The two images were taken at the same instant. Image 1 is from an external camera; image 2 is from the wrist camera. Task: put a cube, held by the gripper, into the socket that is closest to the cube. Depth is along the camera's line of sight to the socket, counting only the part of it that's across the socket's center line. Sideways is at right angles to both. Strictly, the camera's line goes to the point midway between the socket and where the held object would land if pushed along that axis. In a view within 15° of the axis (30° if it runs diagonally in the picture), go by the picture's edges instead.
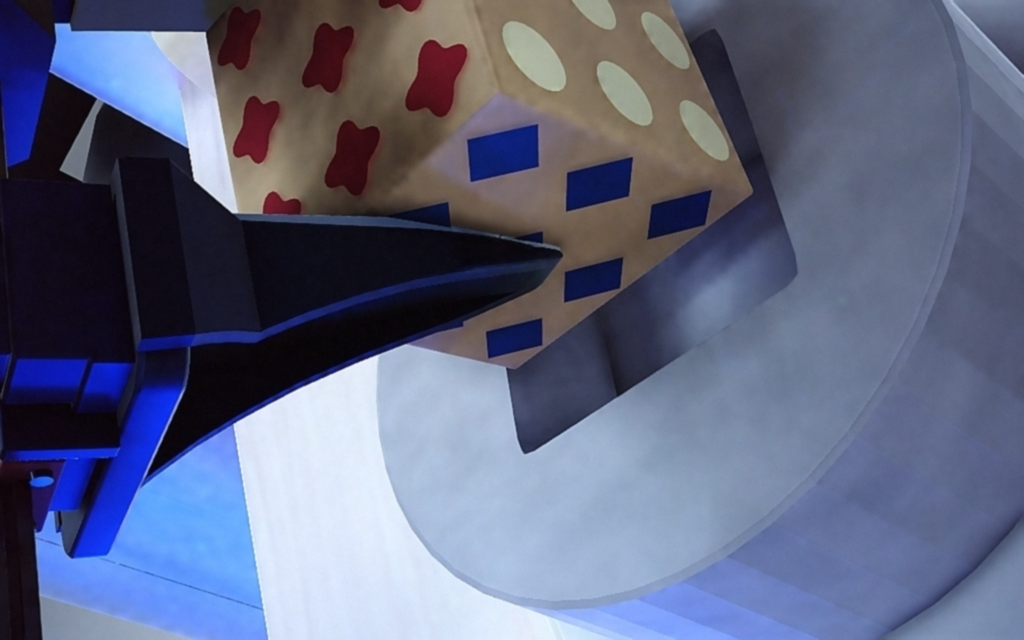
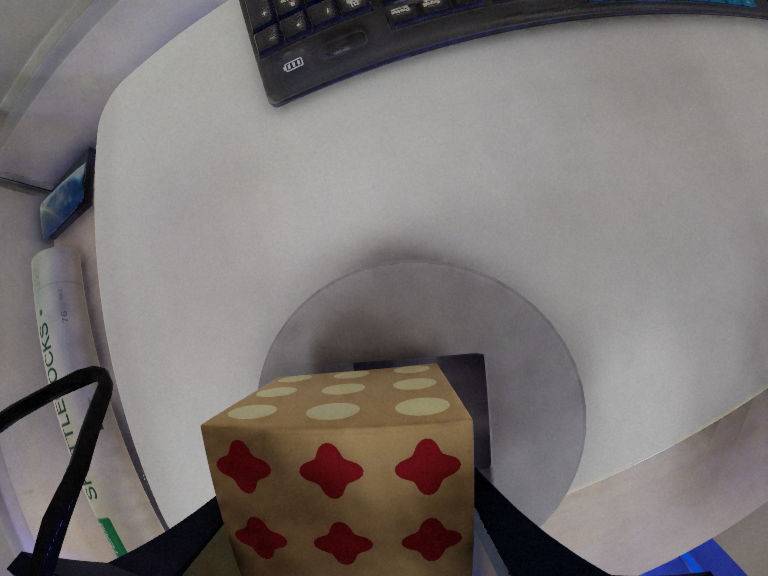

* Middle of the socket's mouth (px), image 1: [619, 237]
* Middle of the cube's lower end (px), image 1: [582, 159]
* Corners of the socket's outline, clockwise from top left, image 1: [480, 209], [715, 20], [806, 273], [520, 461]
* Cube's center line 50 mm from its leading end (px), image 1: [365, 73]
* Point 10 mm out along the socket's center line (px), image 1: [581, 212]
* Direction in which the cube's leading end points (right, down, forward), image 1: [0.70, 0.18, 0.69]
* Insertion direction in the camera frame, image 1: [0.70, 0.38, 0.61]
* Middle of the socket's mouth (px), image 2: [409, 439]
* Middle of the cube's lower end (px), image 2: [364, 444]
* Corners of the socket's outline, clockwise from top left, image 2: [322, 364], [485, 350], [494, 504], [343, 505]
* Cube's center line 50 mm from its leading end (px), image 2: [347, 525]
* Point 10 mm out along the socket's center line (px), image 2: [403, 448]
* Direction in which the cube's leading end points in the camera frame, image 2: [0.03, 0.03, 1.00]
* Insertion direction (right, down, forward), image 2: [0.24, 0.06, 0.97]
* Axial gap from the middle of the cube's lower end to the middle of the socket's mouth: 6.5 mm
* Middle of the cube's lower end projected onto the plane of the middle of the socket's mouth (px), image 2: [369, 439]
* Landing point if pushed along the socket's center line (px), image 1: [606, 175]
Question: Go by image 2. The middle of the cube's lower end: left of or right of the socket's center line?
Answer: Left
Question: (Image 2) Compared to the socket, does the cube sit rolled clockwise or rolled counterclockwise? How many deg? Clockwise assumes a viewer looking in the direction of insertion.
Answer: Clockwise, 1°
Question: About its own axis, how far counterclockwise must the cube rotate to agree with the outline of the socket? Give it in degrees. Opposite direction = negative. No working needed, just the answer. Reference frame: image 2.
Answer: 1
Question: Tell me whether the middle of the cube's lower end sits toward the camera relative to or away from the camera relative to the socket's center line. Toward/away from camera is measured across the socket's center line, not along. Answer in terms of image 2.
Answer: Away
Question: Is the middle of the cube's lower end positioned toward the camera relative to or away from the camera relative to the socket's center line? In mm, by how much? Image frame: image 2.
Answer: Away, 8.9 mm
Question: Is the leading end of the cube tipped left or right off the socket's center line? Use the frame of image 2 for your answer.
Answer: Left
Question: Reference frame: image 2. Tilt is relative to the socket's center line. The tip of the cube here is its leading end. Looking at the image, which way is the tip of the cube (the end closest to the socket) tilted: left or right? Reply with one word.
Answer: left
